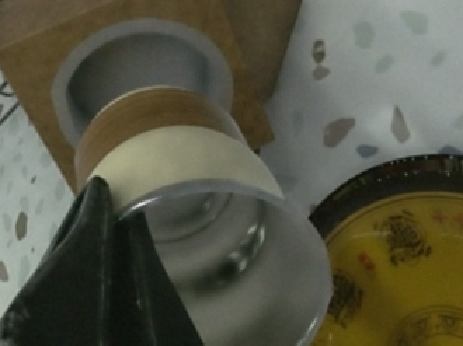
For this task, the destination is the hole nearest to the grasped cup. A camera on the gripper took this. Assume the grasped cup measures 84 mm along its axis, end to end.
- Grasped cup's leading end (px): (156, 156)
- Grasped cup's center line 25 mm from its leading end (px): (167, 189)
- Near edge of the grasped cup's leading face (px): (138, 87)
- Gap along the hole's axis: 30.9 mm

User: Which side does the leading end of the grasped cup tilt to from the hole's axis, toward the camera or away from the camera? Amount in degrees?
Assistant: Away, 8°

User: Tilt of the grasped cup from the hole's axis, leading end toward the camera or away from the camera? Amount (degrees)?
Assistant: Away, 8°

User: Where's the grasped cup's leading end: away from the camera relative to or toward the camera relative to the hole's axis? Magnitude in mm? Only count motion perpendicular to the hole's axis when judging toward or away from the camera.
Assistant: Away, 6.7 mm

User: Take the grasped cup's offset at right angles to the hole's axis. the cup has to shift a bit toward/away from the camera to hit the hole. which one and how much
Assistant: toward, 6.7 mm
